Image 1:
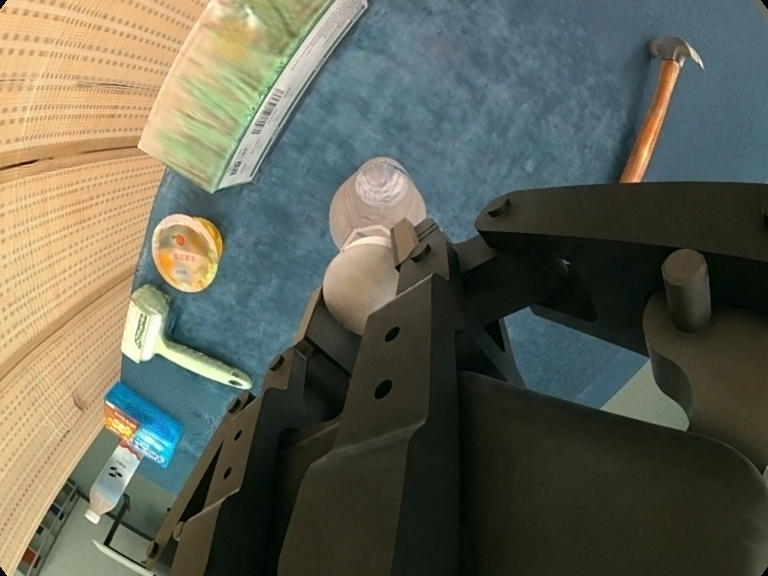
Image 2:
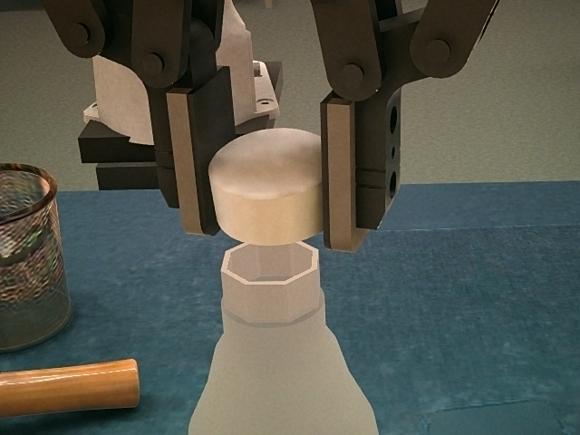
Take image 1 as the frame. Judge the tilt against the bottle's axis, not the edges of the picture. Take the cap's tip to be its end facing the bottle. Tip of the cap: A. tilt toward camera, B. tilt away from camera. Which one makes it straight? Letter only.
A
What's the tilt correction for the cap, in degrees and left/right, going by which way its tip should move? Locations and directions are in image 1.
6.6° left
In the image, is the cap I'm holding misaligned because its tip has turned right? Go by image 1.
Yes
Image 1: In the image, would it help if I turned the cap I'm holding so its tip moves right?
No
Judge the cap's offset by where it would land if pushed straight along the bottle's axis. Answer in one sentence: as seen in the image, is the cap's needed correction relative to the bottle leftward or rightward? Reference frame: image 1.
Its needed correction is leftward.
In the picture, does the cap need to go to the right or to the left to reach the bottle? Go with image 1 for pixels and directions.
It needs to go to the left.
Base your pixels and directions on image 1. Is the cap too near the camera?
No
